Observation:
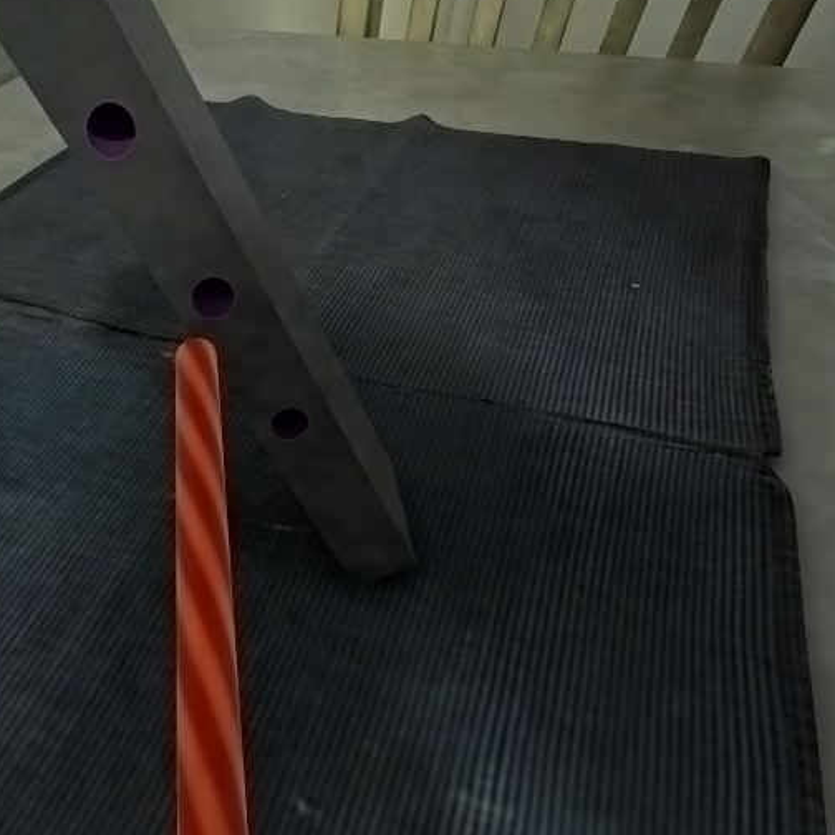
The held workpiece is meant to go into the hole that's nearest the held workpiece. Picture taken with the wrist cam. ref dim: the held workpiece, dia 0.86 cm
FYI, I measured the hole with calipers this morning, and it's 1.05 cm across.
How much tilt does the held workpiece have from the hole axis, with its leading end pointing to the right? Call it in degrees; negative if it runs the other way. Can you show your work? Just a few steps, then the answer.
Leading end at (196, 355)
50 mm back along its center line: (201, 511)
If it were straight, that would be at (195, 511)
The difference has a component of 6.0 px to the right
At about 5.84 px/mm, that's 6.0 / 5.84 = 1.0 mm
Its back end leans asin(1.0 / 50) = 1° that way, so its leading end points to the left
=> -1
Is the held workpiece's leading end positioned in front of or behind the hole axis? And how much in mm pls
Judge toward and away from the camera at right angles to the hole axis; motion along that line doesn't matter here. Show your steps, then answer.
Leading end at (196, 355), hole at (212, 298)
Gap along the axis ≈ 39.0 mm
Pushed straight in, it lands at (196, 270)
Its miss has a component of 28.0 px toward the viewer
Scale that way ≈ 3.99 px/mm
Offset = 28.0 / 3.99 = 7.0 mm
=> in front, 7.0 mm
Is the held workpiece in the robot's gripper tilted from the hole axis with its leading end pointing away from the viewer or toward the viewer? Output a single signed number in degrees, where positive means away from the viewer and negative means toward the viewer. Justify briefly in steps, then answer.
If it were straight, the held workpiece would be seen about 30° from end-on
It's seen about 30° from end-on
Its back end leans 30 - 30 = 0°
=> 0
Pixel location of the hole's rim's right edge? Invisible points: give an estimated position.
(234, 297)
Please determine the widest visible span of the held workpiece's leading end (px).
41 px
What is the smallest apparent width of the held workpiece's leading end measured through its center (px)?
37 px
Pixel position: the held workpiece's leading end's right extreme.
(216, 355)
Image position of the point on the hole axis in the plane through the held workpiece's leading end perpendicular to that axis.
(214, 384)
